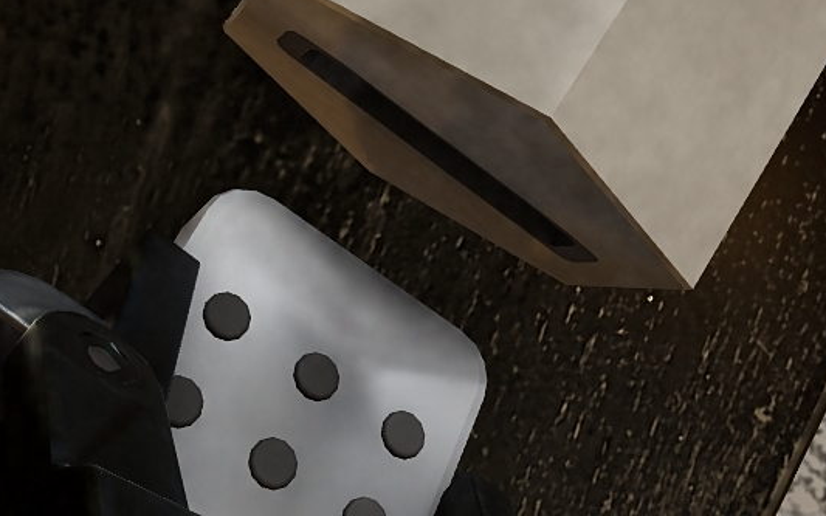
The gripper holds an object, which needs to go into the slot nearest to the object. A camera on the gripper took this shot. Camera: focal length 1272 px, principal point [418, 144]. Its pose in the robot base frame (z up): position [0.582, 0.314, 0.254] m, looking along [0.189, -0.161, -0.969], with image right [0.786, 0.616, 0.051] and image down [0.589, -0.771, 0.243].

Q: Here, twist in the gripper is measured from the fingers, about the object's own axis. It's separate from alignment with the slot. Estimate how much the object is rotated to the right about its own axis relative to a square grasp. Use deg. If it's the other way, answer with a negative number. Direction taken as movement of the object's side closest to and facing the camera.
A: -4

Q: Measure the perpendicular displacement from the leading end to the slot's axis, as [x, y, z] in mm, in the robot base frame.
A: [0.5, -0.8, -1.7]

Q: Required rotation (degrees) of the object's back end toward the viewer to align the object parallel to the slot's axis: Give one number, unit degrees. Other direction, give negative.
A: -24

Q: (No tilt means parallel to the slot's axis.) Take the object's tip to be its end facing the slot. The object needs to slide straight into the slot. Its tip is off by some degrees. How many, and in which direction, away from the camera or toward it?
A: 24 degrees, away from the camera.

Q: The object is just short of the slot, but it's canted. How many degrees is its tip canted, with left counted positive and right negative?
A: +6°

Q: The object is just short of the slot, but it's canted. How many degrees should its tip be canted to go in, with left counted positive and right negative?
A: -6°

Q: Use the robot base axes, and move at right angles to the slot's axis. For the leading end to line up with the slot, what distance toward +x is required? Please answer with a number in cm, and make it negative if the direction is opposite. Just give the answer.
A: 0.05

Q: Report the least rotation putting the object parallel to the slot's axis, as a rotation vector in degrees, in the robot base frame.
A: [24, 0, -1]

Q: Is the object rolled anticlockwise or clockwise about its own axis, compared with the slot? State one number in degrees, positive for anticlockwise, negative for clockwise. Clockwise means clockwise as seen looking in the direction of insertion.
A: -1
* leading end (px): [355, 274]
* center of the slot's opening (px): [438, 151]
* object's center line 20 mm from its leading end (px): [291, 401]
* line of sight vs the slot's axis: 76°
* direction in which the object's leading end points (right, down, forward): [0.36, -0.71, 0.61]
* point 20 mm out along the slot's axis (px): [357, 273]
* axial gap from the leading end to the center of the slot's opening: 2.04 cm
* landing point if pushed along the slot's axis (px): [440, 148]
